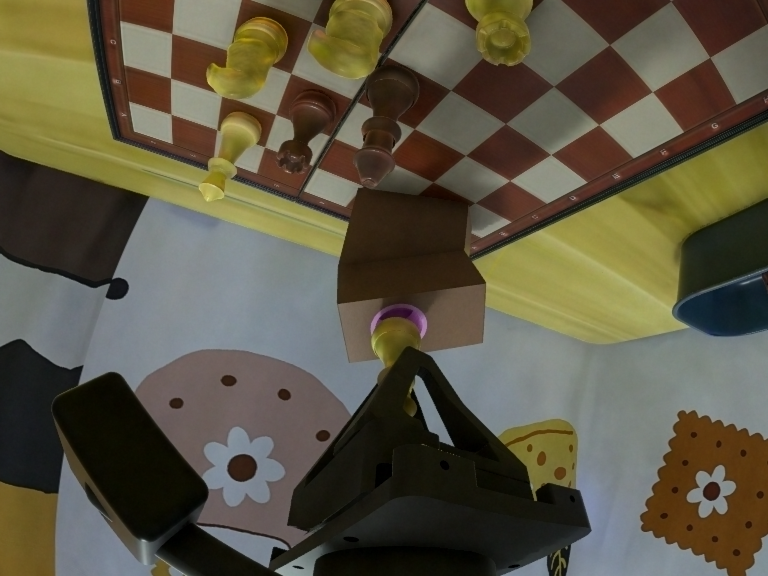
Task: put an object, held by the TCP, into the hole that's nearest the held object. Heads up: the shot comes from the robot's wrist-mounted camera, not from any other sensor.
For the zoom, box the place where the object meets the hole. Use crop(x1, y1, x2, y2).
crop(340, 280, 460, 400)
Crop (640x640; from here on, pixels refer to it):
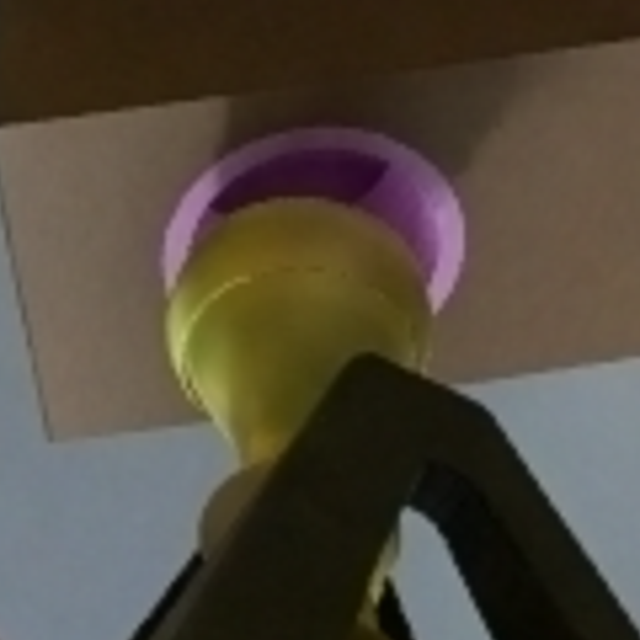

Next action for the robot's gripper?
Tilt the object's rear end 7 degrees right, pivoting on its leading end. Move the object 2.3 mm right and 3.0 mm away from the camera. Then guide it straight in.

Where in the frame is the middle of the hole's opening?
(314, 255)

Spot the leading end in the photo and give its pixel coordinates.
(300, 295)

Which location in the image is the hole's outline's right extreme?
(439, 228)

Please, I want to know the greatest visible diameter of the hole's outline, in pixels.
254 px

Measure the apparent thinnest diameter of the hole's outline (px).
204 px

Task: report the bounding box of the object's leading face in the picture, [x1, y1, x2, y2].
[174, 192, 425, 391]

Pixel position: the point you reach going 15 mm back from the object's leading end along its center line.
(300, 393)

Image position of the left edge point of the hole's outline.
(190, 282)

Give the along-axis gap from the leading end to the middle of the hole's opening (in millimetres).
10.0 mm

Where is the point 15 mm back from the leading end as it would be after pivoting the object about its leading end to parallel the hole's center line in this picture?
(320, 391)

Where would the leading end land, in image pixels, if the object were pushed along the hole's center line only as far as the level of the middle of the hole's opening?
(288, 237)

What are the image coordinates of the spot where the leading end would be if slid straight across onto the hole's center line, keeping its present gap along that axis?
(327, 314)
